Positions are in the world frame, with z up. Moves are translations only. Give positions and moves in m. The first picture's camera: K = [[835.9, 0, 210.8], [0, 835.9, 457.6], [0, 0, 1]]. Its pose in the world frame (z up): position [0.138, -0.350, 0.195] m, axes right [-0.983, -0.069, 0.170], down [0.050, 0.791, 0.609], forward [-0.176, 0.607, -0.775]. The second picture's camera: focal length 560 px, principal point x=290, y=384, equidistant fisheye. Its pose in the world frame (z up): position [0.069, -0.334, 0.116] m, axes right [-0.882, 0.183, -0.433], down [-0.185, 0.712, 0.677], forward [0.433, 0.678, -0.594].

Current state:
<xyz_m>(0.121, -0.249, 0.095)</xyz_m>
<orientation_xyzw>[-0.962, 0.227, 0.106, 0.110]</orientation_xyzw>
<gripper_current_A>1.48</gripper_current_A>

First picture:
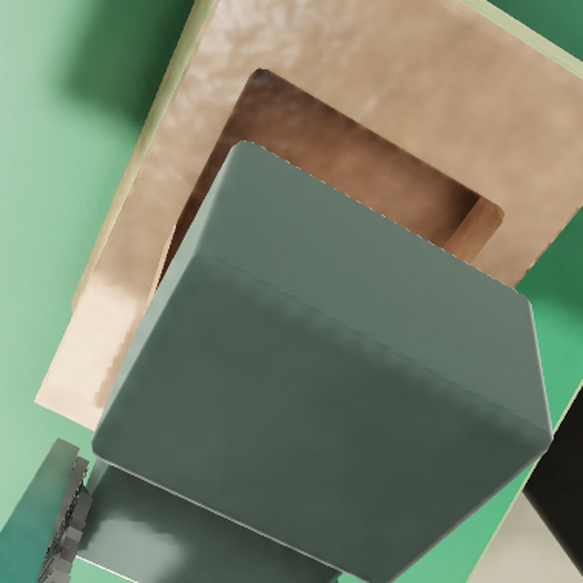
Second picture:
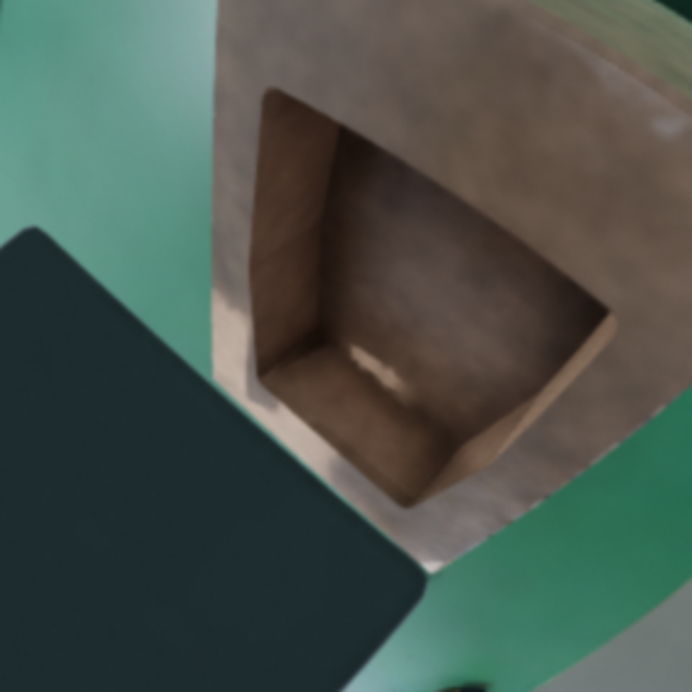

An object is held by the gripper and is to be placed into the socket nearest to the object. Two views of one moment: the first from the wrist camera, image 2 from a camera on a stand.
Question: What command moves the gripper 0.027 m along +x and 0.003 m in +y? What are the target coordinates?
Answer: (0.148, -0.246, 0.095)
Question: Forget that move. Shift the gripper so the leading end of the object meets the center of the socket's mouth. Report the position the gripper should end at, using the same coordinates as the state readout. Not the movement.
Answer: (0.113, -0.248, 0.068)
